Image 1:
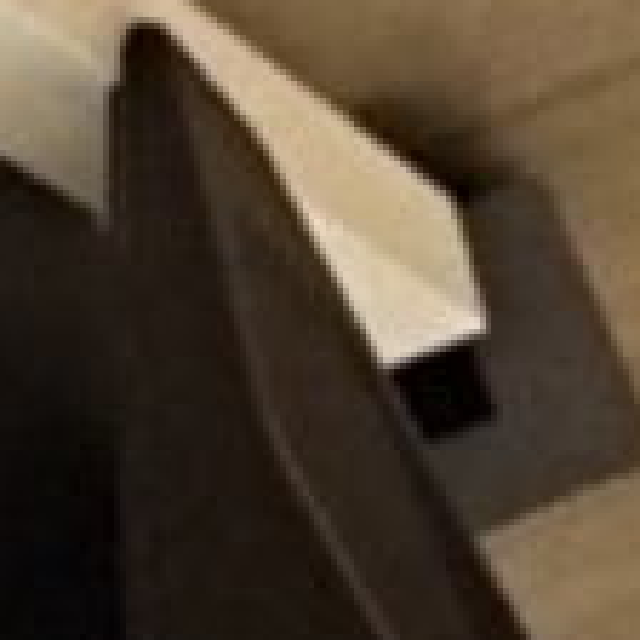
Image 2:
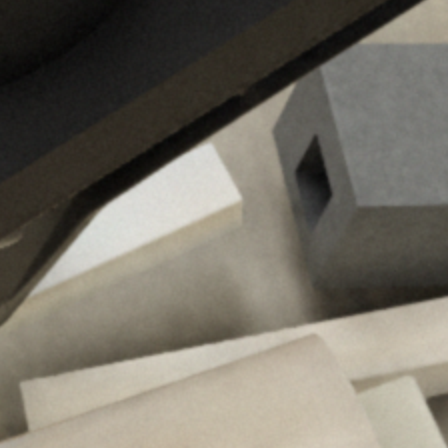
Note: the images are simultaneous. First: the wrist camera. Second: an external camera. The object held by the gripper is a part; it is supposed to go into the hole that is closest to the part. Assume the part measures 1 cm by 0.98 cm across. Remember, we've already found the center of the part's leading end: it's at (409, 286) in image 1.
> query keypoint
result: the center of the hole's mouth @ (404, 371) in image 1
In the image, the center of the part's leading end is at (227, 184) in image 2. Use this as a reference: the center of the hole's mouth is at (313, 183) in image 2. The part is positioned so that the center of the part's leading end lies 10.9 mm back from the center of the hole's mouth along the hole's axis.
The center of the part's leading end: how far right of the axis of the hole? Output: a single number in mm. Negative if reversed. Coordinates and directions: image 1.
1.4
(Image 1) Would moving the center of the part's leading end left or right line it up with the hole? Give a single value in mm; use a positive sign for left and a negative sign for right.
1.4
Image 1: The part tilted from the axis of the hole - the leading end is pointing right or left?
right
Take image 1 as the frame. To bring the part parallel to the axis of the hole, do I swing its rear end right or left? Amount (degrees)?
right, 20.6°
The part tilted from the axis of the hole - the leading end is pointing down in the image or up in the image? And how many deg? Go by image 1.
down, 12.3°
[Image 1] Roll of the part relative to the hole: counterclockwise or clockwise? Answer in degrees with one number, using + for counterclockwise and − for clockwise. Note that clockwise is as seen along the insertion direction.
-5.0
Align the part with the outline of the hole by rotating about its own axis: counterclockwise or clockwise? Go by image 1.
counterclockwise
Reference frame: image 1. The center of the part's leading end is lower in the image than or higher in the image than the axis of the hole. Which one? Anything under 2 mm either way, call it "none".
higher
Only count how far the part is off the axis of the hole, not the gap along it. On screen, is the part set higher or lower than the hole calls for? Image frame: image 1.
higher
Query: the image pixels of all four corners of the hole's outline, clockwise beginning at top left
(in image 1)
(313, 328), (441, 275), (498, 415), (367, 470)
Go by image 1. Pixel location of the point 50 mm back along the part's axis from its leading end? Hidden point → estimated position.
(25, 32)
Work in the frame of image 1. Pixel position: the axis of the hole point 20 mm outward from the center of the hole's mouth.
(382, 362)
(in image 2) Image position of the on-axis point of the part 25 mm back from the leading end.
(66, 257)
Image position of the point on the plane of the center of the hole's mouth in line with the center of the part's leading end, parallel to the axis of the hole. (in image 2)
(299, 182)
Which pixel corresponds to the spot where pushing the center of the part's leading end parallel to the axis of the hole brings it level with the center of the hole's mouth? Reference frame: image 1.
(419, 295)
